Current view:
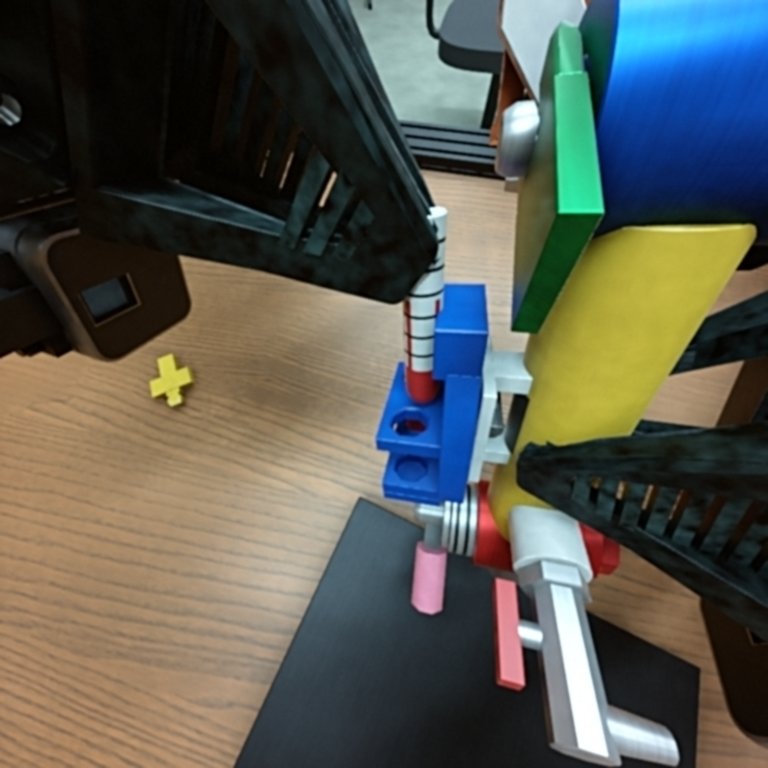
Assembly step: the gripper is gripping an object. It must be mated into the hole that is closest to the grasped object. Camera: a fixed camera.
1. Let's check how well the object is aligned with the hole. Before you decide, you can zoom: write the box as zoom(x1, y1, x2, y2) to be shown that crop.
zoom(340, 250, 550, 460)
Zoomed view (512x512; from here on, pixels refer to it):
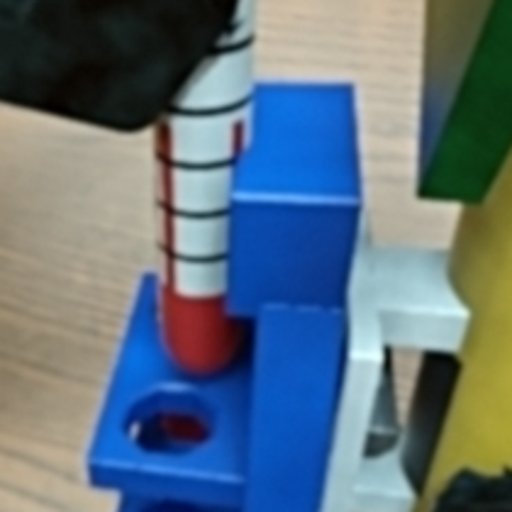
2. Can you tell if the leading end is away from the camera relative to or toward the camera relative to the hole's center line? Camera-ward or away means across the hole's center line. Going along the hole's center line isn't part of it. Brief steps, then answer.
Leading end at (201, 354), hole at (169, 417)
Gap along the axis ≈ 3.6 mm
Pushed straight in, it lands at (200, 376)
Its miss has a component of 41.2 px away from the camera
Scale that way ≈ 6.12 px/mm
Offset = 41.2 / 6.12 = 6.7 mm
=> Away
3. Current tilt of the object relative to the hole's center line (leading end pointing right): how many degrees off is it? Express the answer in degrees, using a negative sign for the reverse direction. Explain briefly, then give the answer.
Leading end at (201, 354)
30 mm back along its center line: (201, 106)
If it were straight, that would be at (204, 106)
The difference has a component of 3.1 px left
At about 11.18 px/mm, that's 3.1 / 11.18 = 0.3 mm
Its back end leans asin(0.3 / 30) = 1° that way, so its leading end points right
=> 1
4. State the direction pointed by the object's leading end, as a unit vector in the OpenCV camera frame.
[0.08, 0.77, 0.63]
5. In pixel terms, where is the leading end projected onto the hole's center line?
(168, 395)
